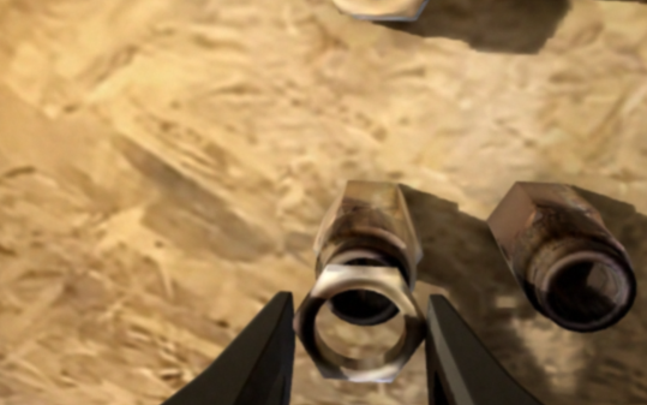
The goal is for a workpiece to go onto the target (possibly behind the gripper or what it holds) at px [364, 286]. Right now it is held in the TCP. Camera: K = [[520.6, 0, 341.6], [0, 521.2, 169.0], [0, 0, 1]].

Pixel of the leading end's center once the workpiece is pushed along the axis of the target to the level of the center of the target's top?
(362, 293)

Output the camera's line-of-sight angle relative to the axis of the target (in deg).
28.0 deg

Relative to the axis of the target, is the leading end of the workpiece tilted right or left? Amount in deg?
Left, 2.1 deg

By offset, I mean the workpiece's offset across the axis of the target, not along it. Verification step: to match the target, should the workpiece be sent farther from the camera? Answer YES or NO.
NO

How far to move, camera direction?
1.9 mm toward the camera.

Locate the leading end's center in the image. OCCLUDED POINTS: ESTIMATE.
(360, 320)

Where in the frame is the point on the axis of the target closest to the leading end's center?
(362, 312)

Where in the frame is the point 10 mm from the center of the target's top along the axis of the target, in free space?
(362, 308)

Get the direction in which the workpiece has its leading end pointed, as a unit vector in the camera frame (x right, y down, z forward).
[0.05, -0.26, 0.97]
